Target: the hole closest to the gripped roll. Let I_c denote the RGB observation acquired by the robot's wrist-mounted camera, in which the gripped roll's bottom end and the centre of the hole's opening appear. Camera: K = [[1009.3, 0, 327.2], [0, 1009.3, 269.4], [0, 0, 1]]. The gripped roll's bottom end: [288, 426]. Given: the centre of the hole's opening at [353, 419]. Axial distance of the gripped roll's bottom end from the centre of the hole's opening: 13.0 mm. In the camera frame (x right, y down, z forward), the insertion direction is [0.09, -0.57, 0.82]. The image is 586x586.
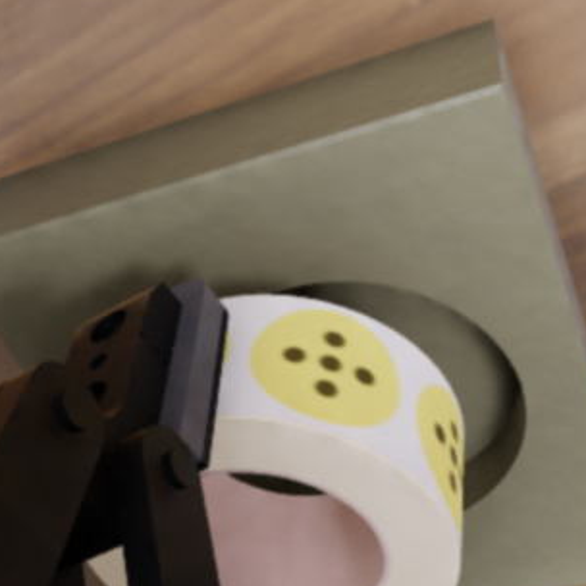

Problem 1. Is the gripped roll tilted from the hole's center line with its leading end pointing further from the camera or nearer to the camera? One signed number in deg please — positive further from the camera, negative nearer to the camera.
-4

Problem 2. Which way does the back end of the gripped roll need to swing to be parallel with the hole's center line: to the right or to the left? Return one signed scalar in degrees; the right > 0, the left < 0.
1

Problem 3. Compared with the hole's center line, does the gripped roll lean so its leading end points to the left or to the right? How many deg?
1° right

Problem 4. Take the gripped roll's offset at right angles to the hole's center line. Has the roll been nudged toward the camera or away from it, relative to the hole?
Toward it

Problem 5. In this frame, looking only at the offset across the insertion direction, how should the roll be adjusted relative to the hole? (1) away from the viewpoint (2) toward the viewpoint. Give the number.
1
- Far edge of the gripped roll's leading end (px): [278, 531]
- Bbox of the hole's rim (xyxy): [185, 281, 526, 534]
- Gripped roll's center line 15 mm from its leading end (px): [275, 491]
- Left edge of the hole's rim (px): [185, 397]
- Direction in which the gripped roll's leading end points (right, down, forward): [0.12, -0.62, 0.77]
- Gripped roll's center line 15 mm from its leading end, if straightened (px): [278, 487]
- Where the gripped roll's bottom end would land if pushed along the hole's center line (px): [296, 379]
